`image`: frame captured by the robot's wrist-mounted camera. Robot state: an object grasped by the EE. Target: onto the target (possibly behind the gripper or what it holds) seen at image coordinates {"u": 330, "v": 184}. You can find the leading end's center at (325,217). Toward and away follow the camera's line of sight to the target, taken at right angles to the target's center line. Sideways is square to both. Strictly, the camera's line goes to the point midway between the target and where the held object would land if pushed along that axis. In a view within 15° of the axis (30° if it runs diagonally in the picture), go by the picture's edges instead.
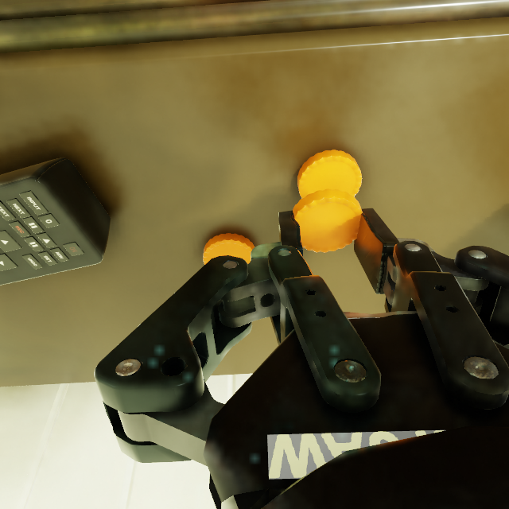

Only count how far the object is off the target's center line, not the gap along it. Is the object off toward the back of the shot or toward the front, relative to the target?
Toward the front
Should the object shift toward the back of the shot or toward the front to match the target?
Toward the back
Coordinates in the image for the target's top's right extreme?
(361,174)
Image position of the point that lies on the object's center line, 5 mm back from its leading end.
(326,224)
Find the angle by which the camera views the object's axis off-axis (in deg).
41
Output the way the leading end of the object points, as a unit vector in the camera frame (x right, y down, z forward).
[0.00, -0.71, 0.70]
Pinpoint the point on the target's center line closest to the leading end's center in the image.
(340,218)
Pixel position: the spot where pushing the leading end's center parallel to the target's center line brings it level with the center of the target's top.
(316,184)
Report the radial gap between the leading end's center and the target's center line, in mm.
7.1
